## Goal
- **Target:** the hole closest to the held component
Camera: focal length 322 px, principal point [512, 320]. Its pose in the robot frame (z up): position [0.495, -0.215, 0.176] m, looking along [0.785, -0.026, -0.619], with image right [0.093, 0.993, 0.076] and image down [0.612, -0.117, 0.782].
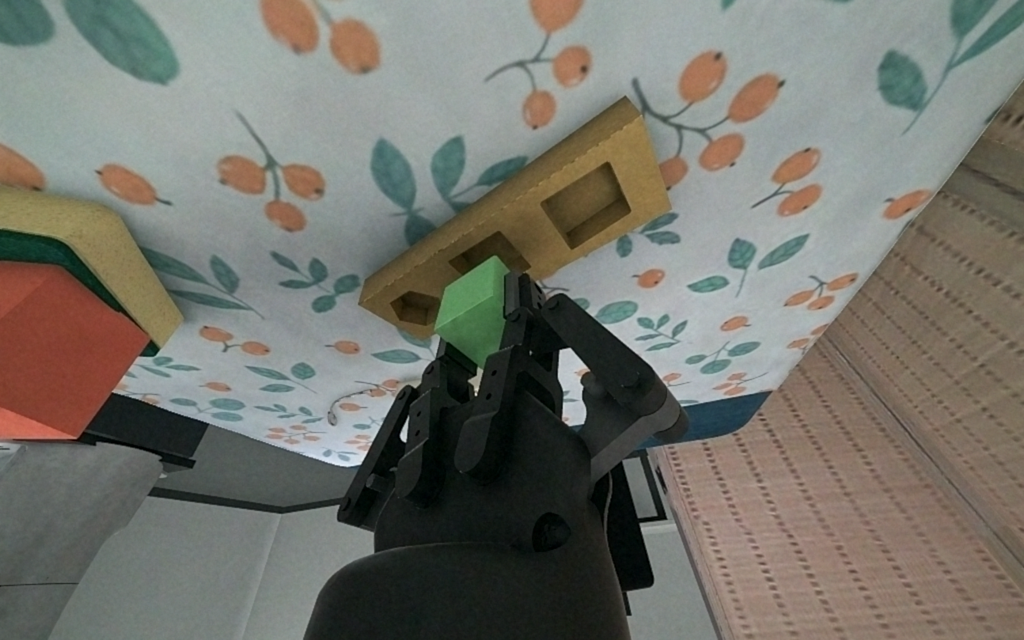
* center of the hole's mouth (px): [491, 266]
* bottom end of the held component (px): [489, 293]
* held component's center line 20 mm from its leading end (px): [488, 314]
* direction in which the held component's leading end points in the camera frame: [-0.01, -0.64, 0.77]

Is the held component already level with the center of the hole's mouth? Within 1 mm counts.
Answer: no
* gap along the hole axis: 20.7 mm
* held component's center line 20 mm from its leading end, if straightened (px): [491, 320]
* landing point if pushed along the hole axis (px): [488, 269]

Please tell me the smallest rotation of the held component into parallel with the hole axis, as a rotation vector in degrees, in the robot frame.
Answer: [-3, 12, 0]

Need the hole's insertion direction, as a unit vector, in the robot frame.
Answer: [0.00, 0.00, -1.00]

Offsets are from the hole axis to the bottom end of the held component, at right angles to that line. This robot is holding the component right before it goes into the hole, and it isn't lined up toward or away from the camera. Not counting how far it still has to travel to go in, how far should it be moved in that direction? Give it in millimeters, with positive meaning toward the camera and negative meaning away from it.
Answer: +2.4 mm

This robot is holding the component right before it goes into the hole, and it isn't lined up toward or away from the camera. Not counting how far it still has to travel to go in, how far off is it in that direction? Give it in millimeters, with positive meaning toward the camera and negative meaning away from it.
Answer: -2.4 mm

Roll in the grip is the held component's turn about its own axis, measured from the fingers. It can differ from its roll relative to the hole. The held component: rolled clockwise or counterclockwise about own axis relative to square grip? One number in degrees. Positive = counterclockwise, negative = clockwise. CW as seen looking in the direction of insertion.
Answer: -2

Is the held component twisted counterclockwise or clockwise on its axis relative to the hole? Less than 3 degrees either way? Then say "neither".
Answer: neither

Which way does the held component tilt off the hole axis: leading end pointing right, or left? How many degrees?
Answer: 4 degrees right

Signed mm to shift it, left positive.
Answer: -2.1 mm

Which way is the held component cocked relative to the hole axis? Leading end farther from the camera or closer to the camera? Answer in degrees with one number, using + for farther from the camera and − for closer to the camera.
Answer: 12

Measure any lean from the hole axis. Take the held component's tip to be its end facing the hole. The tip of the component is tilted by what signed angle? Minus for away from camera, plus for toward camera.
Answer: -12°
